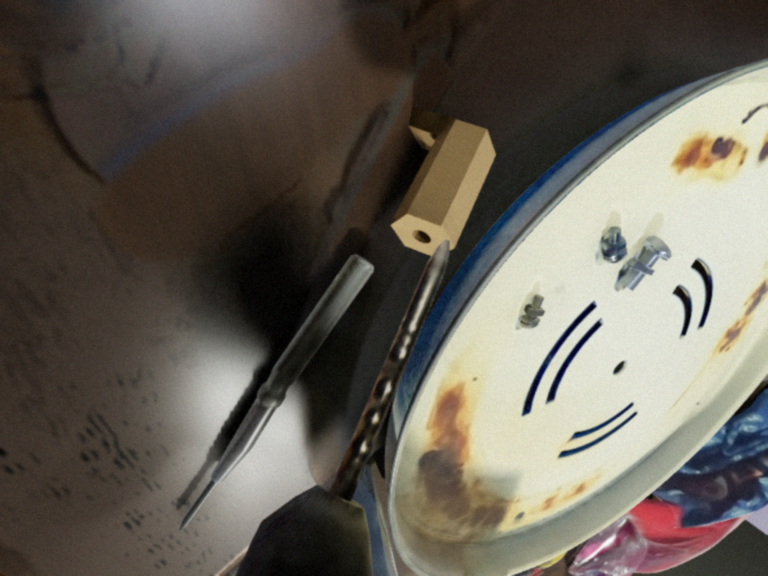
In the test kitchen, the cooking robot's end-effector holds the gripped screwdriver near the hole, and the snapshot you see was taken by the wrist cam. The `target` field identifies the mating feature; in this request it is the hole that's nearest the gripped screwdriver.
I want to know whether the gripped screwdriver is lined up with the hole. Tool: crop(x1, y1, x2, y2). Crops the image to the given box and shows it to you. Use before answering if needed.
crop(350, 180, 540, 370)
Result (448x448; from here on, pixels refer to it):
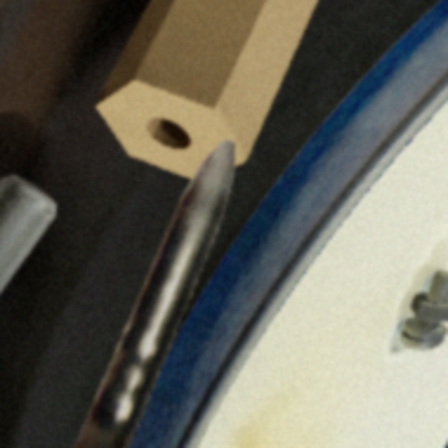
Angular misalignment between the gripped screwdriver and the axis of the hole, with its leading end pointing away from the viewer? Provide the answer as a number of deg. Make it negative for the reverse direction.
0
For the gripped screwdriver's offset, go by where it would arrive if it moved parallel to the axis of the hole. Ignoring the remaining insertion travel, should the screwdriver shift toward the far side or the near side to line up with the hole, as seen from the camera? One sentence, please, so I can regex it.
It should shift toward the far side.
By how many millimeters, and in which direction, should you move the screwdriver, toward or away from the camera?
9.4 mm away from the camera
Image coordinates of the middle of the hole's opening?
(168, 133)
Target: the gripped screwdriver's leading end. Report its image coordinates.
(228, 143)
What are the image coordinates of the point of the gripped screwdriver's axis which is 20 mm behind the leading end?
(146, 332)
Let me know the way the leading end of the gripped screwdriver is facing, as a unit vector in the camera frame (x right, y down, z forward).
[0.40, -0.84, 0.37]
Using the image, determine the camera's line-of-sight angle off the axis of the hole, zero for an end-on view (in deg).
59°
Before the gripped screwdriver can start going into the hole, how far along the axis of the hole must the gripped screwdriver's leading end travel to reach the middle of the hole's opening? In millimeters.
3.9 mm
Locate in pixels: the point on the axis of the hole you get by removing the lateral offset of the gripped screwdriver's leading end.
(153, 164)
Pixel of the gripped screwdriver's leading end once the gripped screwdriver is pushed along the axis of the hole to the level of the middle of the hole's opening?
(243, 111)
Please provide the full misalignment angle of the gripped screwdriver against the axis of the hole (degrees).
1°
